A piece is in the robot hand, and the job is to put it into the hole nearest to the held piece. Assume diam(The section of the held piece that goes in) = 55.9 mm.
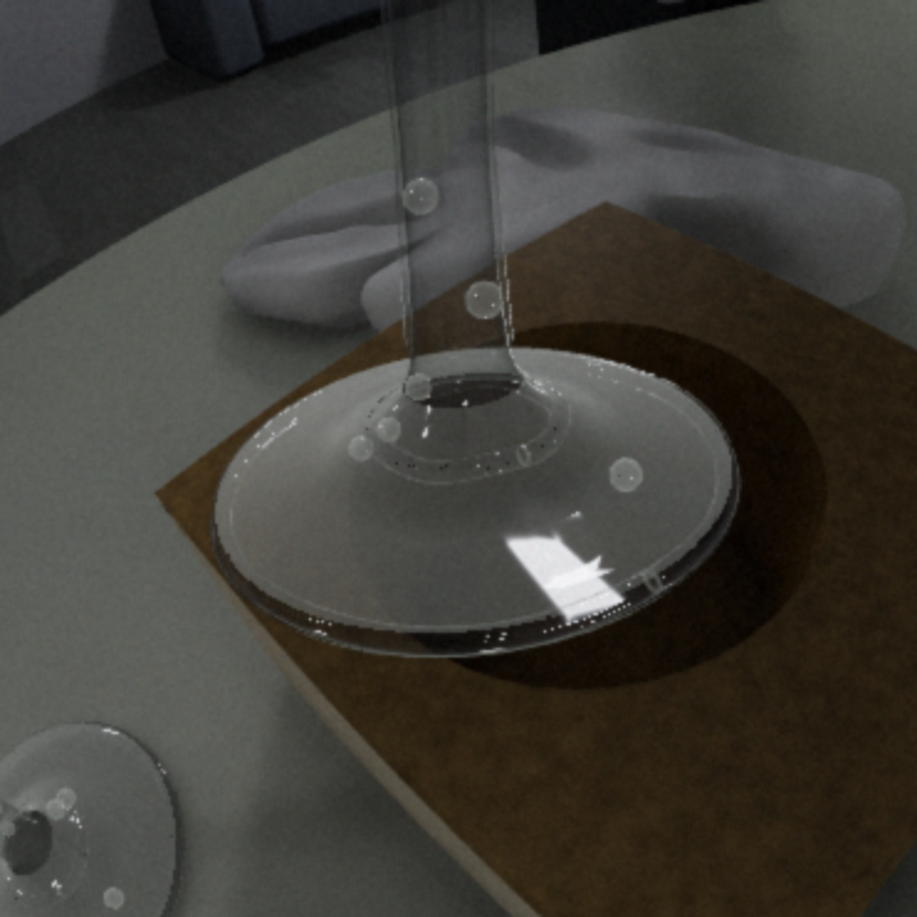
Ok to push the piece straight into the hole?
No. Swing the piece's tail end 4.9 deg left and 15.4 deg closer to the camera, pivoting on its leading end. Shift the piece 12.6 mm right and 5.4 mm farther from the camera. Then guide it straight in.
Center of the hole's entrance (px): (584, 469)
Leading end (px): (471, 474)
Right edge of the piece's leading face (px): (728, 456)
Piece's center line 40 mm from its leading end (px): (442, 84)
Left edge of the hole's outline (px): (347, 508)
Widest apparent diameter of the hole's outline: 480 px
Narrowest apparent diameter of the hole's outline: 364 px
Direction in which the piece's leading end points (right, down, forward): [-0.01, 0.76, 0.65]
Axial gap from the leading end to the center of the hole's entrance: 8.0 mm
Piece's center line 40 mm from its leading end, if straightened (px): (394, 119)
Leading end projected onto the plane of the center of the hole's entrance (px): (483, 521)
